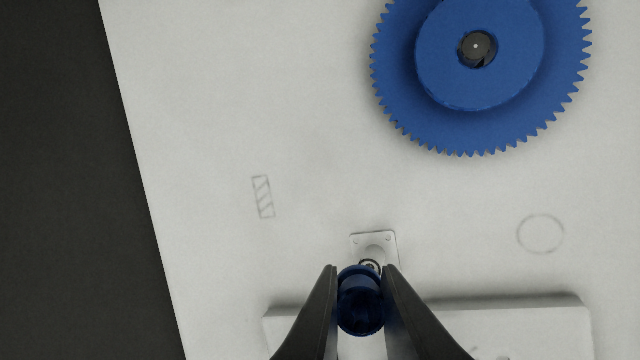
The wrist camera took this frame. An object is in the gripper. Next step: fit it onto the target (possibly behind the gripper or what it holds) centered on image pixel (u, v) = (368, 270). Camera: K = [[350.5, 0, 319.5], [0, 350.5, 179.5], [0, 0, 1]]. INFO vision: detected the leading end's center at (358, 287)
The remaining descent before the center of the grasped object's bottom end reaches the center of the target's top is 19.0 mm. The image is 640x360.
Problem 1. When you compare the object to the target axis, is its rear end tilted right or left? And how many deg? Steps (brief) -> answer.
Leading end at (358, 287)
20 mm back along its center line: (361, 323)
If it were straight, that would be at (343, 325)
The difference has a component of 16.3 px right
At about 4.4 px/mm, that's 16.3 / 4.4 = 3.7 mm
Its rear end leans asin(3.7 / 20) = 11° that way, so its leading end points left
=> right, 11°
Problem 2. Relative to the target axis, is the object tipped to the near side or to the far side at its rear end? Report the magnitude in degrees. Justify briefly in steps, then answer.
Leading end at (358, 287)
20 mm back along its center line: (361, 323)
If it were straight, that would be at (343, 325)
The difference has a component of 8.9 px to the near side
At about 3.79 px/mm, that's 8.9 / 3.79 = 2.3 mm
Its rear end leans asin(2.3 / 20) = 7° that way, so its leading end points to the far side
=> near side, 7°
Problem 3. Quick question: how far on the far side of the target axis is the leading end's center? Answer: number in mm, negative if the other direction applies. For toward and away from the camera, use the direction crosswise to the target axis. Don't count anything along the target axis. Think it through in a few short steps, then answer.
Leading end at (358, 287), target at (368, 270)
Gap along the axis ≈ 19.0 mm
Pushed straight on, it lands at (368, 262)
Its miss has a component of 7.1 px to the near side
Scale that way ≈ 2.71 px/mm
Offset = 7.1 / 2.71 = 2.6 mm
=> -2.6
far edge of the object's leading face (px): (350, 309)
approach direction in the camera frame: [0.28, -0.16, 0.95]
